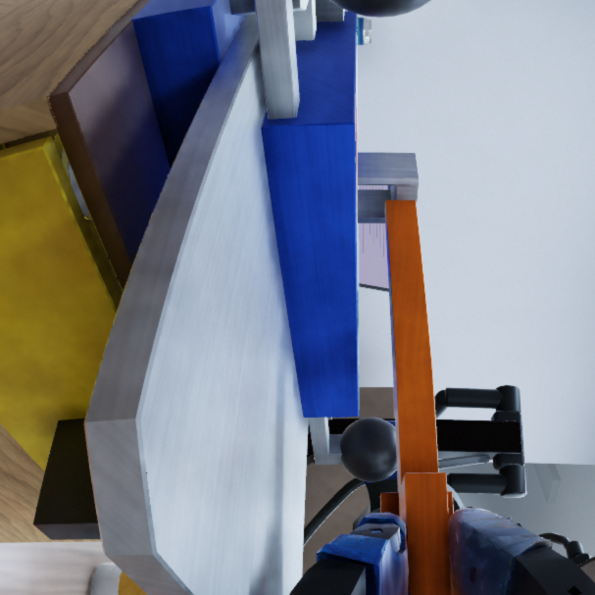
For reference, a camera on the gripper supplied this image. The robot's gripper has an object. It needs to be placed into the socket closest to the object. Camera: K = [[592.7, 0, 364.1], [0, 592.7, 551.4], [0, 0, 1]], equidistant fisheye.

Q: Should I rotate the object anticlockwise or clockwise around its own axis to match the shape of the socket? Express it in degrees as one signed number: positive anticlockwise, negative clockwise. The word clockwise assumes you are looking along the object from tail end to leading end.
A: 0
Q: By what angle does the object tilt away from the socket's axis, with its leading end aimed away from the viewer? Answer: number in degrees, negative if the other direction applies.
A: -16
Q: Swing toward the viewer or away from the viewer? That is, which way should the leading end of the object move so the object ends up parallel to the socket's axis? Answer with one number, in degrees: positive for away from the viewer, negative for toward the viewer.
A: 16
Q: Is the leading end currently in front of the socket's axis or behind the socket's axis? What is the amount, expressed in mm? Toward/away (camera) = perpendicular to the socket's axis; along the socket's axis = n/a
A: in front, 1 mm
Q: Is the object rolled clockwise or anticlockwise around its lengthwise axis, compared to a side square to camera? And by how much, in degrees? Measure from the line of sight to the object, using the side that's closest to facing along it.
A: clockwise, 5°
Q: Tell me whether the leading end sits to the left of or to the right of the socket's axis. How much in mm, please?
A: right, 7 mm
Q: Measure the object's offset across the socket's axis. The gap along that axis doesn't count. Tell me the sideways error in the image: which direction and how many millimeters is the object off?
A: Right, 7 mm
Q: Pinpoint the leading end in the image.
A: (400, 204)
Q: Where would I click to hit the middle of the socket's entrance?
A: (372, 200)
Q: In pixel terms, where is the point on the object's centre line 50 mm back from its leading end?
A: (410, 373)
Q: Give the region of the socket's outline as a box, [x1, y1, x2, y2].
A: [350, 186, 394, 215]
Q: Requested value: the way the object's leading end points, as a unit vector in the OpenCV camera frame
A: [-0.03, -1.00, 0.09]
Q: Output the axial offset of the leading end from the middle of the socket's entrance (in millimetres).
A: 3 mm
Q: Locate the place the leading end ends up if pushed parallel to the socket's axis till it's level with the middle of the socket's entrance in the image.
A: (399, 197)
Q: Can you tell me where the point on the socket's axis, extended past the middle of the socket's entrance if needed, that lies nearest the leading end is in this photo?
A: (372, 207)
